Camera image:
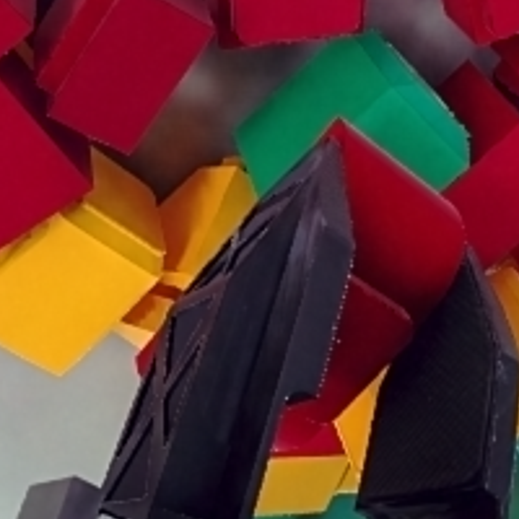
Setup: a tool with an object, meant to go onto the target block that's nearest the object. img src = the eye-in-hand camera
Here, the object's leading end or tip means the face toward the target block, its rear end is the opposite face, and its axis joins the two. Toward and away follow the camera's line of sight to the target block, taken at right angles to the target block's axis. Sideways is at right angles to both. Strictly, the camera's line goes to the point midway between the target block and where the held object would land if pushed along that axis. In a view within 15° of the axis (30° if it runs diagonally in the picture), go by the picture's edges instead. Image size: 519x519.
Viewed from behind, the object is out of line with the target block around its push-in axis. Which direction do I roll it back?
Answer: Clockwise
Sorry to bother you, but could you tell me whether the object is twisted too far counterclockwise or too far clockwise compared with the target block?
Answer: Counterclockwise
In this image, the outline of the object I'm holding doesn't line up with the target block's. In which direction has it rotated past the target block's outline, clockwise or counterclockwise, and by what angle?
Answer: Counterclockwise, 6°.
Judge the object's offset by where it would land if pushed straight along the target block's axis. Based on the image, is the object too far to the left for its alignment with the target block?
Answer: Yes
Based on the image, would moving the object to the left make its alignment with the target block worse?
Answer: Yes
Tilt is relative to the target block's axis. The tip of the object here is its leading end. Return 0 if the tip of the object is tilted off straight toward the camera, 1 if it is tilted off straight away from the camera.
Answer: 1
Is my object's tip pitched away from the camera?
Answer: Yes.
